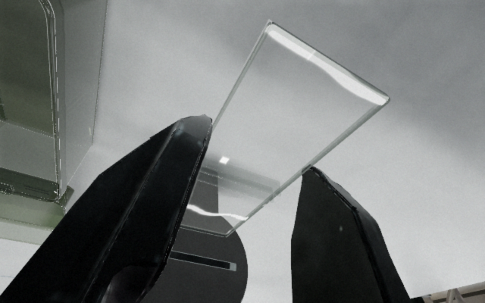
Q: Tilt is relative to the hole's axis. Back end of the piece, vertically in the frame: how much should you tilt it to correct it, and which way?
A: 3°, up
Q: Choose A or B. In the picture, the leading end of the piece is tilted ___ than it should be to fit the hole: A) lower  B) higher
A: B
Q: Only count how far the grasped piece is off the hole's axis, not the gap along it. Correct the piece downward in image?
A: Yes
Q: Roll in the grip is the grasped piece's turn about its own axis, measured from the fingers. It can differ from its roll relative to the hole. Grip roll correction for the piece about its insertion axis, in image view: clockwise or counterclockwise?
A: clockwise
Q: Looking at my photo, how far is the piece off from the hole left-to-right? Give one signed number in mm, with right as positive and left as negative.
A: -6 mm
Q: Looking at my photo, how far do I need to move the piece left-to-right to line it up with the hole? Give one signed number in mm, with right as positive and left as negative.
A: +6 mm
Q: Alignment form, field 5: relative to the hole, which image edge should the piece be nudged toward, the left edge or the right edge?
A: Right edge
